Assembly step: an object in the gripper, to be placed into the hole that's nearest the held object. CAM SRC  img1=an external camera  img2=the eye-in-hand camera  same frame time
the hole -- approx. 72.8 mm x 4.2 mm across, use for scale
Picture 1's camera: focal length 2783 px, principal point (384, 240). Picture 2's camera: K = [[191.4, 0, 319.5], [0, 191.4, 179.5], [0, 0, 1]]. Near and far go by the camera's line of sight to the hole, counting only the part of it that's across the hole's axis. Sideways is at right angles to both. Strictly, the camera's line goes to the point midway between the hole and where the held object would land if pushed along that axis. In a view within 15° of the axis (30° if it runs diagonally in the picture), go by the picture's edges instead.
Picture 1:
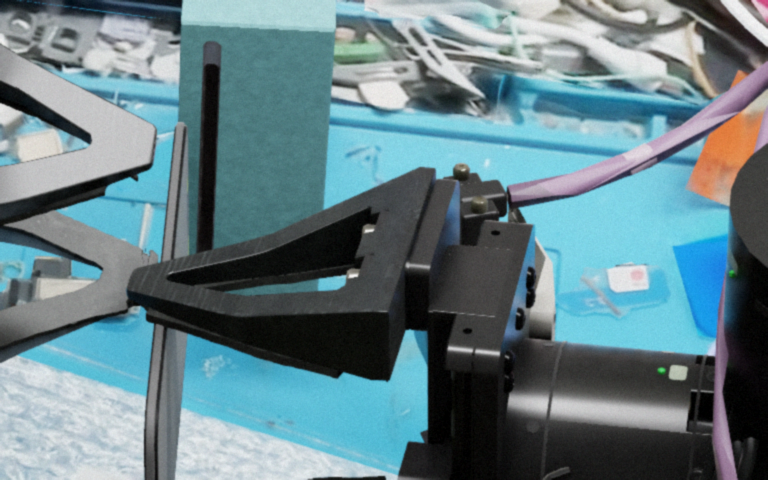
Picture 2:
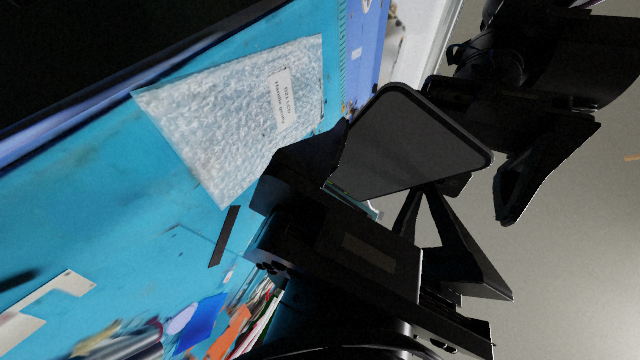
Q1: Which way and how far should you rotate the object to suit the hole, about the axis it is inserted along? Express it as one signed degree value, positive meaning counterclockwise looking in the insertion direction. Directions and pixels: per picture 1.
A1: -2.0°
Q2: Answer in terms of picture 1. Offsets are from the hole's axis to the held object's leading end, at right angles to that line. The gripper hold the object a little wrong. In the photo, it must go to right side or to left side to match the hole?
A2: Right side
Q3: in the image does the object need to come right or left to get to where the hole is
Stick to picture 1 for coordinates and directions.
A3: right
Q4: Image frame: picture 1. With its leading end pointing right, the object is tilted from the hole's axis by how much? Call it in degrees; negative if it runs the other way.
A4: 0.6
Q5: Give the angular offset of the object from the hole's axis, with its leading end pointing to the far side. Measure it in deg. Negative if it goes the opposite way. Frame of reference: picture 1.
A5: 0.9
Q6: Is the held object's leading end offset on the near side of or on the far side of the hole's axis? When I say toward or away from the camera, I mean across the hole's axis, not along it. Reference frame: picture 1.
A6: far side
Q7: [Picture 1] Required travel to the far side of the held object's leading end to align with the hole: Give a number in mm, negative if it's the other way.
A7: -15.5
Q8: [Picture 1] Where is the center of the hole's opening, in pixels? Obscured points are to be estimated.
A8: (207, 170)
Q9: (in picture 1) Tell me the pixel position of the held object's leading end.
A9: (183, 213)
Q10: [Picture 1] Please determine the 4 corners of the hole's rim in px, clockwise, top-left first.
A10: (204, 63), (219, 64), (211, 272), (196, 271)
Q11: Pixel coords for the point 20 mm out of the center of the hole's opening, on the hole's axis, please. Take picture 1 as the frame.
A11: (205, 209)
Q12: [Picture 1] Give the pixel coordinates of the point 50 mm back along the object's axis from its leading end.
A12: (173, 314)
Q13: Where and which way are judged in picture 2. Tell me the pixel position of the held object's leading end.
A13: (334, 186)
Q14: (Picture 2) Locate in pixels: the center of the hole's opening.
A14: (342, 198)
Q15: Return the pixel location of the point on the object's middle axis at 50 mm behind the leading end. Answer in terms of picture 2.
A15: (355, 174)
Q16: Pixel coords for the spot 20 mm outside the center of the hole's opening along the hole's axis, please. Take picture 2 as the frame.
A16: (350, 195)
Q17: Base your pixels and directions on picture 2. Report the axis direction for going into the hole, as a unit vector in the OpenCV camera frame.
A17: [-0.29, 0.24, 0.92]
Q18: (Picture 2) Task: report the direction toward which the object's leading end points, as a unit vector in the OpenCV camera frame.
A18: [-0.31, 0.24, 0.92]
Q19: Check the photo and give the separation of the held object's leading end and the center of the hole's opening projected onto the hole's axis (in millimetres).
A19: 0.5 mm
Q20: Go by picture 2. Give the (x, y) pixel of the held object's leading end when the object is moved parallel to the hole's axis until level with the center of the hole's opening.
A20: (334, 186)
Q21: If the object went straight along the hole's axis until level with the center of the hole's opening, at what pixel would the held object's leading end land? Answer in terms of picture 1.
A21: (183, 212)
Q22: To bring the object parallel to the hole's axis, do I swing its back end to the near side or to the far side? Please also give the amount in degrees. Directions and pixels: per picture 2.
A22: near side, 0.9 deg
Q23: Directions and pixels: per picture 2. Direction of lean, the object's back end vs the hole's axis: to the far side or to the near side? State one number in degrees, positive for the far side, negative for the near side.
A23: 0.9
